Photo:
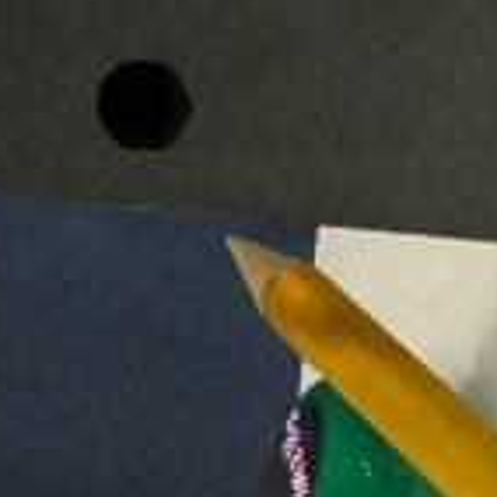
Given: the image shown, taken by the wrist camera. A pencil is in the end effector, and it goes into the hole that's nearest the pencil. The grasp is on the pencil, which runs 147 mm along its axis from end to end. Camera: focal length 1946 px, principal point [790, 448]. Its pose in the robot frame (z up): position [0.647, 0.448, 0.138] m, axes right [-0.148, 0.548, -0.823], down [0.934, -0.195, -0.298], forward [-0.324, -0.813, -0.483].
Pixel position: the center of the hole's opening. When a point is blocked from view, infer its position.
[145, 106]
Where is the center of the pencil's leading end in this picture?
[230, 238]
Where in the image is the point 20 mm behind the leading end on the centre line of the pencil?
[323, 325]
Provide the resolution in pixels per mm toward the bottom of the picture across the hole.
9.1
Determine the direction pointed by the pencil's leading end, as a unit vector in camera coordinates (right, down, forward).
[-0.62, -0.48, 0.62]
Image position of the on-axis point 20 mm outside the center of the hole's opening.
[170, 127]
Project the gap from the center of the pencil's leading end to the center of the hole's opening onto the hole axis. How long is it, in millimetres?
Unclear from nearly end-on: about 8 to 33 mm. A look from the side would settle it.
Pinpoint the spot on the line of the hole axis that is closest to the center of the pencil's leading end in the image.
[180, 136]
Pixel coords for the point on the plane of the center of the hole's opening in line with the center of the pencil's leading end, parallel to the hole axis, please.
[190, 198]
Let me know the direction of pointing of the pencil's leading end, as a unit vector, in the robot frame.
[-0.56, -0.75, 0.36]
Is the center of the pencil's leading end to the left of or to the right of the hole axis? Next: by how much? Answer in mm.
4.0 mm right
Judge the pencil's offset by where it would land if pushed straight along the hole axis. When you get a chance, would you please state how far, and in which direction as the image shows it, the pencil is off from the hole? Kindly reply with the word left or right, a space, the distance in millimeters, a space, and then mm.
right 4.0 mm
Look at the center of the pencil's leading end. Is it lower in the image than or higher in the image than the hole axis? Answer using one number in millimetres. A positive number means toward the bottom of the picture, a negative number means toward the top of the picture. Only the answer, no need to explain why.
10.6
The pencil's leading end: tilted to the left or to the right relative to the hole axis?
Left
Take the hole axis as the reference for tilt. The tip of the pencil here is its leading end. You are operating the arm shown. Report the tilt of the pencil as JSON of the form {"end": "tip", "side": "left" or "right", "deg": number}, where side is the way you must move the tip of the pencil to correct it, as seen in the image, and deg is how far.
{"end": "tip", "side": "right", "deg": 15.1}
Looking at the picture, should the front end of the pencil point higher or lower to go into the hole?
lower
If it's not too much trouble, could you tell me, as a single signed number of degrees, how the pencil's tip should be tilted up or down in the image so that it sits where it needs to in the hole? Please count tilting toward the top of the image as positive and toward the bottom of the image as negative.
-16.5°
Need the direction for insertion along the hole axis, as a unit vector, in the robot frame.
[-0.46, -0.89, 0.00]
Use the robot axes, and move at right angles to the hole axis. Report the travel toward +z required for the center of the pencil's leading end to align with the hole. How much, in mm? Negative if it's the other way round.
8.1
